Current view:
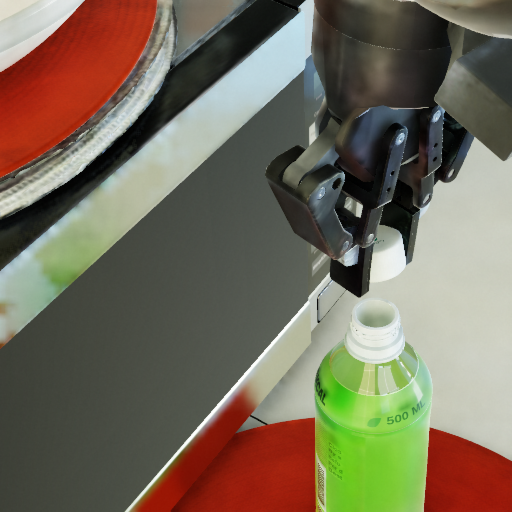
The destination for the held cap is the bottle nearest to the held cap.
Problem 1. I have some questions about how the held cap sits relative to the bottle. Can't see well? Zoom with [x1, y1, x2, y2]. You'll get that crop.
[300, 210, 440, 350]
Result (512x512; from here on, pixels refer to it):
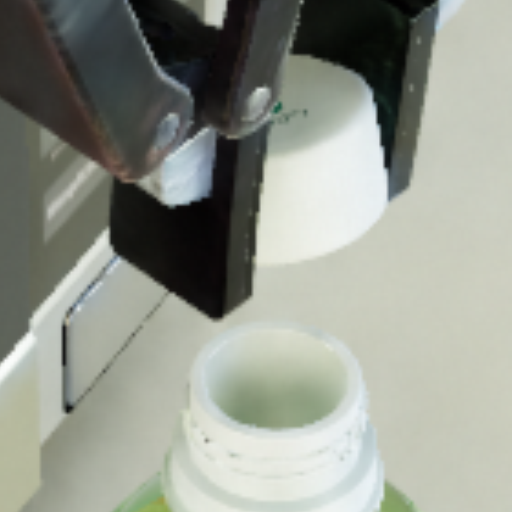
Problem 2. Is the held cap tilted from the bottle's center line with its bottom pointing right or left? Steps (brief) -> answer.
Bottom at [281, 211]
10 mm back along its center line: [271, 150]
If it were straight, that would be at [283, 158]
The difference has a component of 11.8 px left
At about 7.27 px/mm, that's 11.8 / 7.27 = 1.6 mm
Its rear end leans asin(1.6 / 10) = 9° that way, so its bottom points right
Answer: Right
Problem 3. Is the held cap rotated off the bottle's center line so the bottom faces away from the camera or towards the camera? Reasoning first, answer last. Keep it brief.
If it were straight, the held cap would be seen about 48° from end-on
It's seen about 59° from end-on
Its rear end leans 59 - 48 = 11° away from the camera, so its bottom points towards the camera
Answer: Towards
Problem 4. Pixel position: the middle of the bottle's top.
[275, 378]
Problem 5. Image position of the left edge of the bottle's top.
[188, 375]
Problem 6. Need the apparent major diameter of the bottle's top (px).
173 px
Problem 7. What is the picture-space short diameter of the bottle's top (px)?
120 px
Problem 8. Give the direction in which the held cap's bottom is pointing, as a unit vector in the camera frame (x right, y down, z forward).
[0.19, 0.85, 0.49]
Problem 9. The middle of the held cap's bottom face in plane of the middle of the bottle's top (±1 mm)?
No
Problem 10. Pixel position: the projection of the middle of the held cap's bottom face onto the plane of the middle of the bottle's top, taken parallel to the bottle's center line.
[276, 379]
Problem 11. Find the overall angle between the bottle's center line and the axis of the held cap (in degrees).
14 deg
